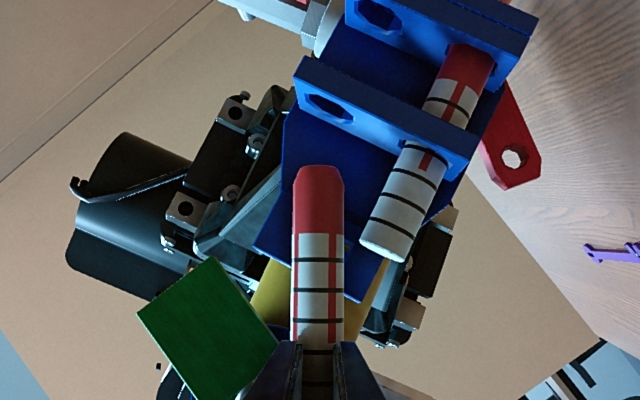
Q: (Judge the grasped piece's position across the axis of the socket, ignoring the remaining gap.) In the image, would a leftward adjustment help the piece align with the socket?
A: Yes
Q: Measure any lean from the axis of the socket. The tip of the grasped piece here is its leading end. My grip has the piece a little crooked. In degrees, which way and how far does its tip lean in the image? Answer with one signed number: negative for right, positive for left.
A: 26°
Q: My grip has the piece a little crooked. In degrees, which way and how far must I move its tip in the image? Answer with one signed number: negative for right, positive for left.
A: -26°
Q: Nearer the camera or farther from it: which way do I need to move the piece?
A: Farther from it.
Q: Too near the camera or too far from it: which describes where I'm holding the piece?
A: Too near the camera.
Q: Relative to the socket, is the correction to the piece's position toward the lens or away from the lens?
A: Away from the lens
